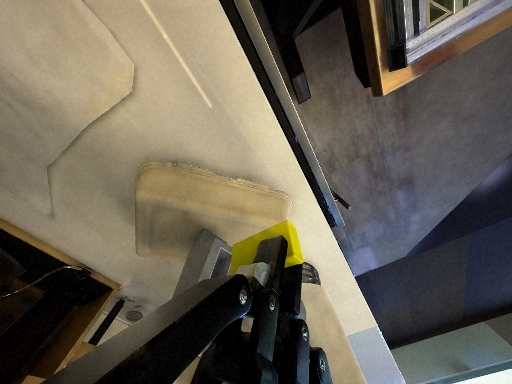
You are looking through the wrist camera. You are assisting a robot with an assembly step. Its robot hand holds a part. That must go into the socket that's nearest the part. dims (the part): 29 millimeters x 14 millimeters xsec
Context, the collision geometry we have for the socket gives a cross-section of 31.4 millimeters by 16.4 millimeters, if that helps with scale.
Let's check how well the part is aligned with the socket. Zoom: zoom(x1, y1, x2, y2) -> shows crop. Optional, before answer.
zoom(170, 190, 320, 340)
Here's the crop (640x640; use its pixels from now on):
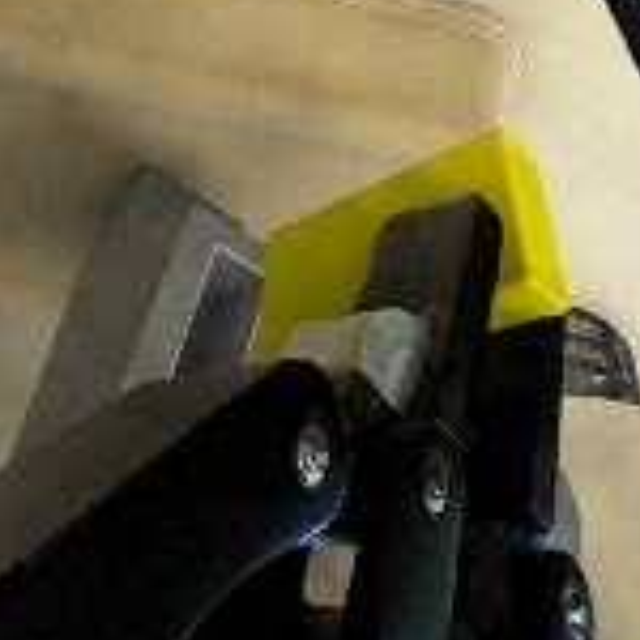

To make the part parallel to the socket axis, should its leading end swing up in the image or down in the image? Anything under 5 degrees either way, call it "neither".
neither

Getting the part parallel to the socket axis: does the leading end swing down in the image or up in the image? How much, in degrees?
Up, 2 degrees

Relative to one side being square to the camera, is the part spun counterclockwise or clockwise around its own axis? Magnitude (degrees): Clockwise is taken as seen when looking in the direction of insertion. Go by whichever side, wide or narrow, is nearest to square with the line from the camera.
Clockwise, 31 degrees

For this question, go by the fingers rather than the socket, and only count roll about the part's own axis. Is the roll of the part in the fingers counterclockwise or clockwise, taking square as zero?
Counterclockwise

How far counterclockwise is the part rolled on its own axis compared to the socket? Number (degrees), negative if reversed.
8

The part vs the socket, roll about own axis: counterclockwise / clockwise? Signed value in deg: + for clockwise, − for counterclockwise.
-8

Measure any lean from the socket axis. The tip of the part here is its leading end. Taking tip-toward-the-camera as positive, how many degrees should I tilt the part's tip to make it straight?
-8 degrees

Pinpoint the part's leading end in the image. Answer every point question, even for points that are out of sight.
[283, 310]

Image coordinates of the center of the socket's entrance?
[222, 327]

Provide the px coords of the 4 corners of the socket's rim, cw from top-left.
[216, 248], [267, 278], [229, 415], [168, 386]

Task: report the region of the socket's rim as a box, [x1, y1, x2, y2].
[168, 248, 267, 415]

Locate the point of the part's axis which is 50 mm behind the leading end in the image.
[492, 228]

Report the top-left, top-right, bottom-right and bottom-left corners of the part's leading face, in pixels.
[265, 231], [309, 255], [302, 396], [251, 377]

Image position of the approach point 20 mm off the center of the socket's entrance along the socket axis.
[277, 309]

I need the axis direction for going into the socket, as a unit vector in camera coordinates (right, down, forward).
[-0.71, 0.45, 0.55]

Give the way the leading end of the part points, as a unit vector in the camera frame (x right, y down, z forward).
[-0.78, 0.47, 0.42]

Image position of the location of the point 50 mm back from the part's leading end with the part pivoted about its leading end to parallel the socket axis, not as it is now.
[477, 247]

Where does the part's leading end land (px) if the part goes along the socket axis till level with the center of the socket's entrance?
[208, 334]

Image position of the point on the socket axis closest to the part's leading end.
[297, 303]
